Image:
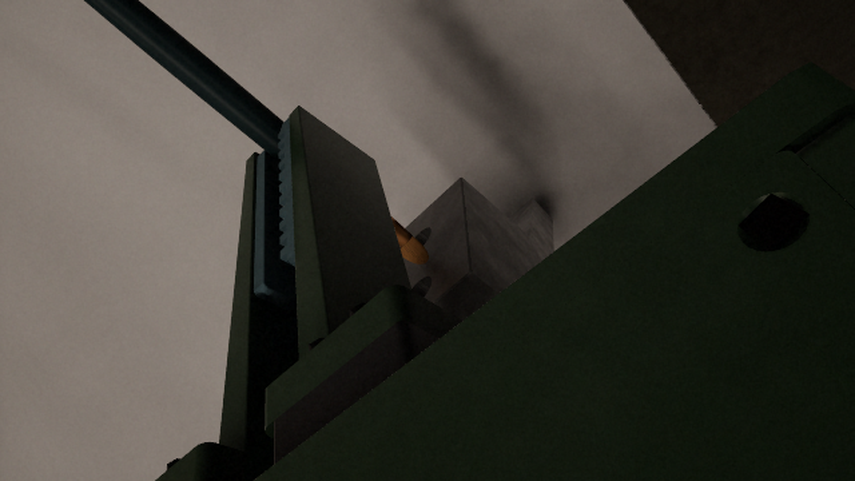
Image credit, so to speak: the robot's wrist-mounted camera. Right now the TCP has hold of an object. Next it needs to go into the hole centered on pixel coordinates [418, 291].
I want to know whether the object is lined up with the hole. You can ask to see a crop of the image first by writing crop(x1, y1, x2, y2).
crop(370, 170, 510, 310)
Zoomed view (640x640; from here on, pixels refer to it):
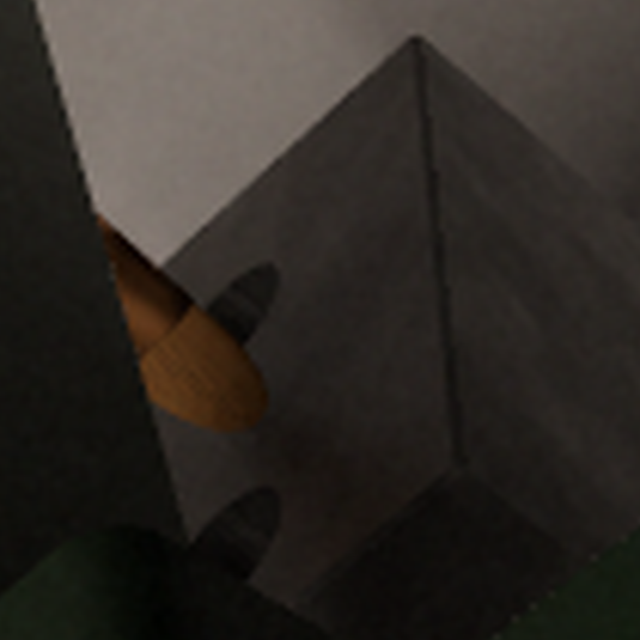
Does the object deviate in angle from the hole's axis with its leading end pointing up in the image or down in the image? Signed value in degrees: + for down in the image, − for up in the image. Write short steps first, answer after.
Leading end at (257, 422)
10 mm back along its center line: (133, 319)
If it were straight, that would be at (128, 322)
The difference has a component of 4.5 px up in the image
At about 17.77 px/mm, that's 4.5 / 17.77 = 0.3 mm
Its rear end leans asin(0.3 / 10) = 2° that way, so its leading end points down in the image
Final answer: 2
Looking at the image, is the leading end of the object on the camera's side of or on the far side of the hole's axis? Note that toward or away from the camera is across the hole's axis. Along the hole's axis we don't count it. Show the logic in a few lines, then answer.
Leading end at (257, 422), hole at (222, 556)
Gap along the axis ≈ 0.3 mm
Pushed straight in, it lands at (261, 426)
Its miss has a component of 48.3 px away from the camera
Scale that way ≈ 7.05 px/mm
Offset = 48.3 / 7.05 = 6.9 mm
Final answer: Far side
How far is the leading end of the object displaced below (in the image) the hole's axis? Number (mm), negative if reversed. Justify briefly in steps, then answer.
Leading end at (257, 422), hole at (222, 556)
Gap along the axis ≈ 0.3 mm
Pushed straight in, it lands at (261, 426)
Its miss has a component of 127.1 px up in the image
Scale that way ≈ 17.72 px/mm
Offset = 127.1 / 17.72 = 7.2 mm
Final answer: -7.2
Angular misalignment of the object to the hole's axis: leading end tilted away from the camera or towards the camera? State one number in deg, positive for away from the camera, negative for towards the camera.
2
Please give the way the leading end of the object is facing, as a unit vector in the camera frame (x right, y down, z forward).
[0.70, 0.60, 0.40]
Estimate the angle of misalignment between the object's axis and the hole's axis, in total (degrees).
2
